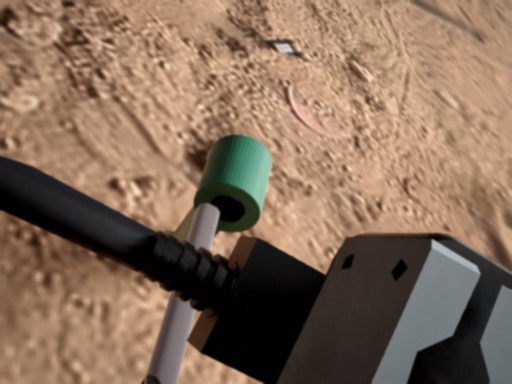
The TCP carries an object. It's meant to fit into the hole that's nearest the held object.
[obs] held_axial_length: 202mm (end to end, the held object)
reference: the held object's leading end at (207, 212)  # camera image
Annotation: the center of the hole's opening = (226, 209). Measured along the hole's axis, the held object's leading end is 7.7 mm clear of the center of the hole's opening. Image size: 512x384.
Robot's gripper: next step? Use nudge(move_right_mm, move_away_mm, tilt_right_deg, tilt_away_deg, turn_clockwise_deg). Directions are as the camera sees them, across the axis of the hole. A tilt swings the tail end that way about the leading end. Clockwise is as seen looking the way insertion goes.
nudge(7.3, 3.3, -1, 4, 0)
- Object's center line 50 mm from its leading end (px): (181, 306)
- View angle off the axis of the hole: 46°
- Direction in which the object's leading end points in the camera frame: [0.12, -0.64, 0.76]
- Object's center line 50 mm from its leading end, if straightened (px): (176, 311)
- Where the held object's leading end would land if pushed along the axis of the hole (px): (211, 199)
